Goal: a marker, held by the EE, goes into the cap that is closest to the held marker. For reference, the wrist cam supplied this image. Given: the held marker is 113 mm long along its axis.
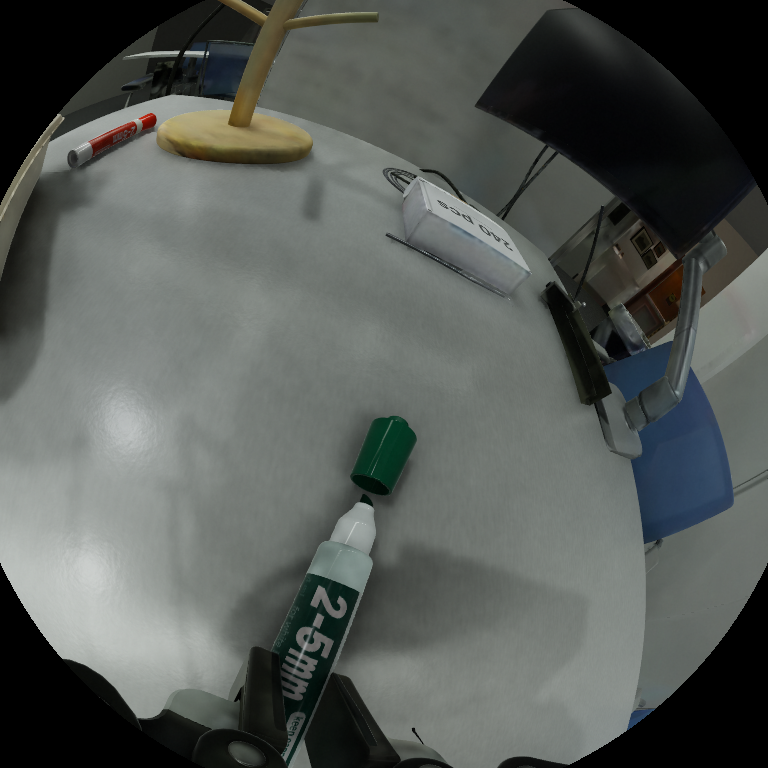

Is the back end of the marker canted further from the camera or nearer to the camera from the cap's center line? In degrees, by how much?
nearer, 9°
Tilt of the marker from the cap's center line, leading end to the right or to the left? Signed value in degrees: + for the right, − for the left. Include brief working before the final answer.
Leading end at (366, 495)
50 mm back along its center line: (310, 632)
If it were straight, that would be at (304, 627)
The difference has a component of 7.8 px to the right
At about 3.49 px/mm, that's 7.8 / 3.49 = 2.2 mm
Its back end leans asin(2.2 / 50) = 3° that way, so its leading end points to the left
So: -3
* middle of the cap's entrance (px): (370, 485)
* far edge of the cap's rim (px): (367, 491)
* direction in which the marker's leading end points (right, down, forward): [0.28, -0.60, 0.75]
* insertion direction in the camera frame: [0.36, -0.69, 0.63]
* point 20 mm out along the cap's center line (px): (346, 537)
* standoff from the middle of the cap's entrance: 3.1 mm
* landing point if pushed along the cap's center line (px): (369, 487)
